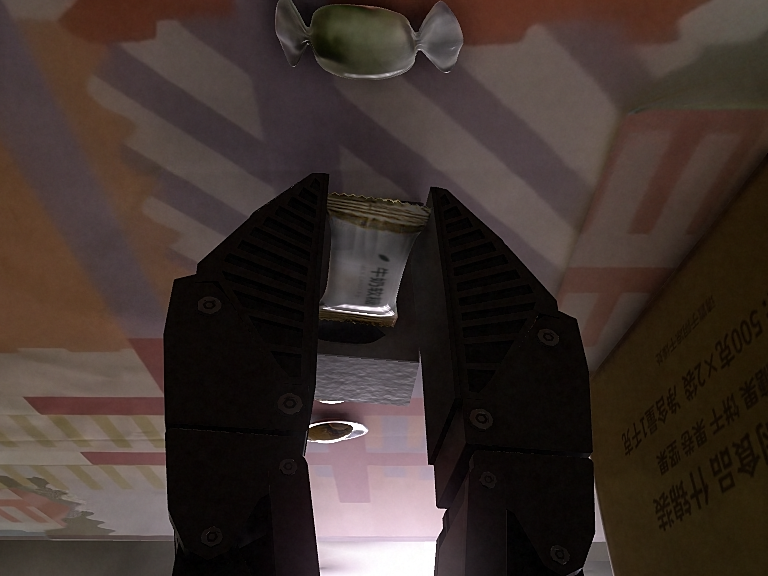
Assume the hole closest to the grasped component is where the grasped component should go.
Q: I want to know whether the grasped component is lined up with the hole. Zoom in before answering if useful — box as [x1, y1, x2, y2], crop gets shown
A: [230, 140, 500, 410]
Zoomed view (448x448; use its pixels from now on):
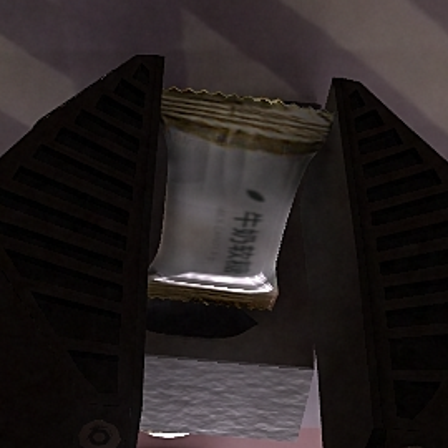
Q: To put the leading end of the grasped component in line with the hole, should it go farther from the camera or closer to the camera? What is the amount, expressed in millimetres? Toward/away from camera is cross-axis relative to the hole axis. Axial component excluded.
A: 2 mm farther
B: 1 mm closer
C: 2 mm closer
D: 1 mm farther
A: C
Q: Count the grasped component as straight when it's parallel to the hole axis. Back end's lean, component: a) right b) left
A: a
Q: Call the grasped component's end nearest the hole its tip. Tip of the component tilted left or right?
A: Left
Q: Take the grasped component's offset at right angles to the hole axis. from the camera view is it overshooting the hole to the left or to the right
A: to the right
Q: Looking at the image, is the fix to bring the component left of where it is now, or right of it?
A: The fix is to bring it left.
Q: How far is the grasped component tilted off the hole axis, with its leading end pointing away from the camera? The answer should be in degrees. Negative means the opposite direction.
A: -1
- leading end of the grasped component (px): [206, 303]
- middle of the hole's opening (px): [190, 316]
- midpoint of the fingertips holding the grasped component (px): [236, 137]
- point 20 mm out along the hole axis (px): [193, 258]
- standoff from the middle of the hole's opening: 2 mm
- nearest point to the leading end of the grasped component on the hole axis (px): [190, 311]
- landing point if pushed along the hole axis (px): [206, 309]
